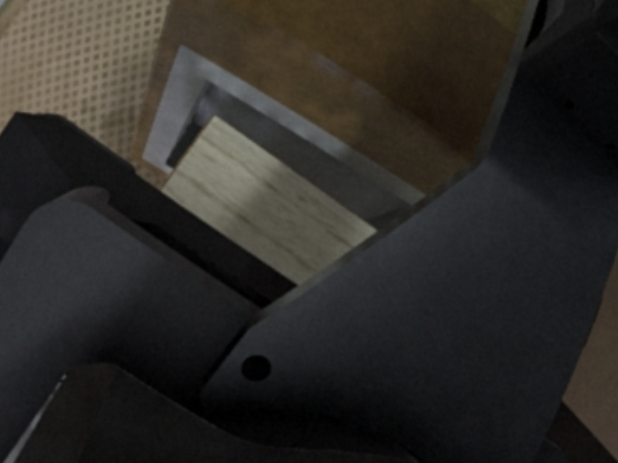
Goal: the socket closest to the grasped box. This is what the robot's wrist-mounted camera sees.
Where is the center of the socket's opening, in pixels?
(289, 195)
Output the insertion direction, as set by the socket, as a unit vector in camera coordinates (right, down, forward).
[0.46, -0.82, 0.35]
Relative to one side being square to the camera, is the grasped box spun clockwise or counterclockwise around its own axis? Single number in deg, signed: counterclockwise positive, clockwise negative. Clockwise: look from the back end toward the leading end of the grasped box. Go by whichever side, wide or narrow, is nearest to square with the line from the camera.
-12
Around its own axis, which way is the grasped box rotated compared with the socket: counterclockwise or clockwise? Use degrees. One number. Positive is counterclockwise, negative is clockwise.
-1
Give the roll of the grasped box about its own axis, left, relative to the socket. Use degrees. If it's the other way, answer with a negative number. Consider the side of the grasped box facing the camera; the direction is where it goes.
-1
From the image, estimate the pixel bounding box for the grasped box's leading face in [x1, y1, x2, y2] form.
[161, 112, 448, 306]
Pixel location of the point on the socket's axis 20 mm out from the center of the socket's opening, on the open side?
(264, 246)
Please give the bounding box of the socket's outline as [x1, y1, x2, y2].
[164, 79, 461, 266]
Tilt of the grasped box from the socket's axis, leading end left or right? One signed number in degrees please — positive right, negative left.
3
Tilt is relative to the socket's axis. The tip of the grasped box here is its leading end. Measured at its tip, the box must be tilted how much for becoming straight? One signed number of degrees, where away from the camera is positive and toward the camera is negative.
-5°
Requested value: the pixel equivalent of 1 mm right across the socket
2.9
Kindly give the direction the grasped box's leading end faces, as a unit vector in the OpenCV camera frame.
[0.51, -0.75, 0.42]
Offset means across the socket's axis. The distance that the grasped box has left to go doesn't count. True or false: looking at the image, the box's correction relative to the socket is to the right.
False
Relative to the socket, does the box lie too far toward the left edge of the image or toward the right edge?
It lies too far toward the right edge.
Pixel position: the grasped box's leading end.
(283, 231)
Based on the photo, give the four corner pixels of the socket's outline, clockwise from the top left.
(206, 79), (461, 236), (340, 266), (164, 163)
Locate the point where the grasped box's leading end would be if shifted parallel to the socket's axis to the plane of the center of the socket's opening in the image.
(297, 203)
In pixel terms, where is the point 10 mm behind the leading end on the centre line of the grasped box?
(269, 255)
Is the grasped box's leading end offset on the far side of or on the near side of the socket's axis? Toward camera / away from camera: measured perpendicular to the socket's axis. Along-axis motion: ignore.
Far side
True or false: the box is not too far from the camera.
False
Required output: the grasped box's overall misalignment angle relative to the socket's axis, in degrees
6
